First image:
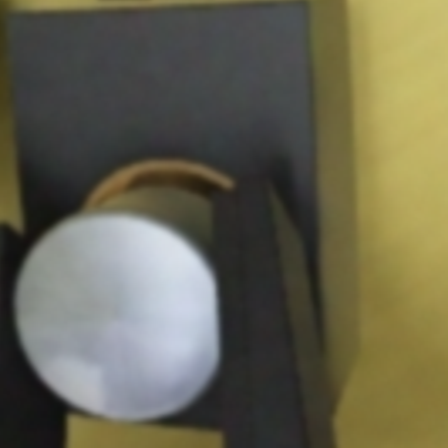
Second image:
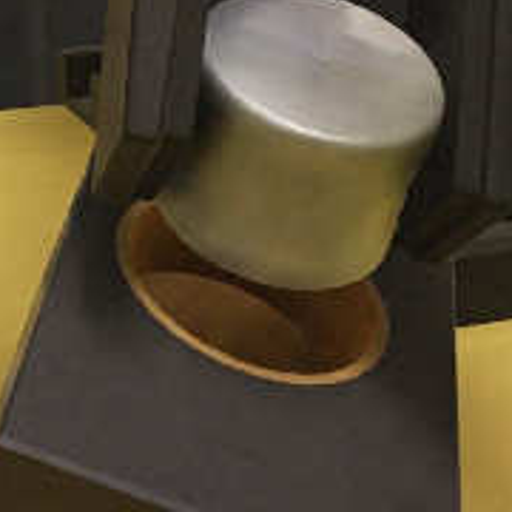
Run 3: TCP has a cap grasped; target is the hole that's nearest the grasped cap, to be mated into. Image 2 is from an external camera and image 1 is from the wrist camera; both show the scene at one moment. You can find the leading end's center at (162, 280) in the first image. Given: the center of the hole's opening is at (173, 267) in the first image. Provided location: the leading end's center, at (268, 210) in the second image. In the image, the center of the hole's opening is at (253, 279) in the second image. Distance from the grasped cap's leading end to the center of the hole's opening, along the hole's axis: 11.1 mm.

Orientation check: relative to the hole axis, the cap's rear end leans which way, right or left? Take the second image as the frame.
left

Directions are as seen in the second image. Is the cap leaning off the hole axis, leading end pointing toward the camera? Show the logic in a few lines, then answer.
Leading end at (268, 210)
20 mm back along its center line: (317, 75)
If it were straight, that would be at (334, 72)
The difference has a component of 9.0 px toward the camera
At about 4.0 px/mm, that's 9.0 / 4.0 = 2.2 mm
Its rear end leans asin(2.2 / 20) = 6° that way, so its leading end points away from the camera
Answer: no

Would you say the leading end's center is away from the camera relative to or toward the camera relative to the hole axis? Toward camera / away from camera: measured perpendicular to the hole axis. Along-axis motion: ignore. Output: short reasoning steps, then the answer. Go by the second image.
The second image: leading end at (268, 210), hole at (253, 279)
The first image: leading end at (162, 280), hole at (173, 267)
Let g be the gap along the axis, d the offset away from the second image's camera, and s the offset to the right in the second image
s ≈ -2.0 mm
In the second image it looks 8.1 mm out along the axis: 0.83 g + 0.56 d = 8.1
In the first image it looks 0.3 mm across the axis (right is positive): 0.61 d - 0.79 s = 0.3
Solving: g = 11.2 mm, d = -2.1 mm
Answer: toward
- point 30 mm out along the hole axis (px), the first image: (97, 336)
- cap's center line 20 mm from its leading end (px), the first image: (122, 316)
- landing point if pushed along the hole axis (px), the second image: (235, 280)
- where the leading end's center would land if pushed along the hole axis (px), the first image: (186, 257)
